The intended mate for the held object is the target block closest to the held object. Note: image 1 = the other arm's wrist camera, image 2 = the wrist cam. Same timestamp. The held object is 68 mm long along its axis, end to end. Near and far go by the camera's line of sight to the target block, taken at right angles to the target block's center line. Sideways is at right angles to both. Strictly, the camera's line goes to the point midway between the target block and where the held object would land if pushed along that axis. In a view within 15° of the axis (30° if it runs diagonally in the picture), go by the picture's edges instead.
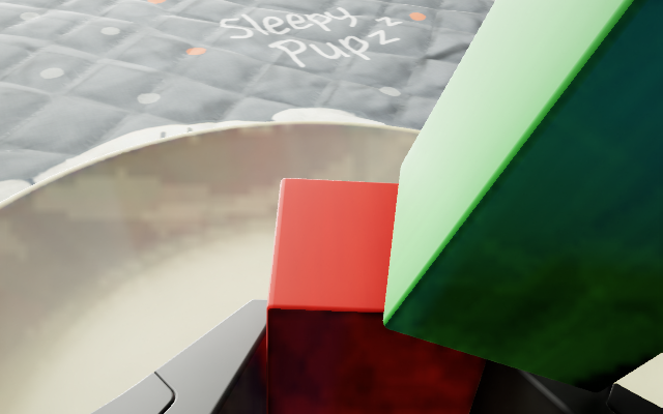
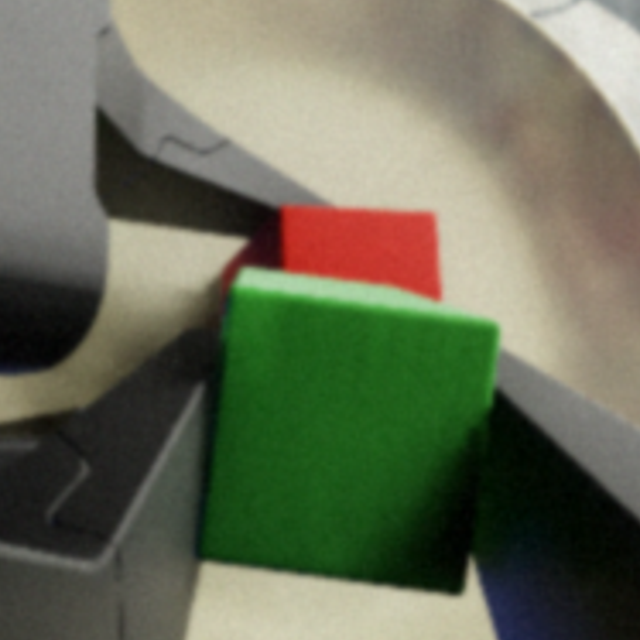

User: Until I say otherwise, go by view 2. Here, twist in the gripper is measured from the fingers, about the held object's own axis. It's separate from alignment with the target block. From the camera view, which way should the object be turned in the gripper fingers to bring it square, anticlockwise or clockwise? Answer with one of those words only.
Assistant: anticlockwise
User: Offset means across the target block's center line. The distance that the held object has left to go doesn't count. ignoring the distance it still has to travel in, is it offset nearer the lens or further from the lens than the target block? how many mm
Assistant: nearer the lens, 17.7 mm
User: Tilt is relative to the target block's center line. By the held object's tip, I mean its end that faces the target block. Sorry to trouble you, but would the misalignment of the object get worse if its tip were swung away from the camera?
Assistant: Yes
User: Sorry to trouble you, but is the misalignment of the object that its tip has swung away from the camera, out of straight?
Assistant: Yes
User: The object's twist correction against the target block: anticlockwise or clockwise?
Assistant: The twist correction is anticlockwise.
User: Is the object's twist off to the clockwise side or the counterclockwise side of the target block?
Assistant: clockwise
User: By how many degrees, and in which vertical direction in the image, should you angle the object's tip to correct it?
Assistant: 7° down
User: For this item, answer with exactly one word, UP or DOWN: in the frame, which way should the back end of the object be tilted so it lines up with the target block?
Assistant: UP
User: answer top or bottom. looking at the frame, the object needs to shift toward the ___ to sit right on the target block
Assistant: top
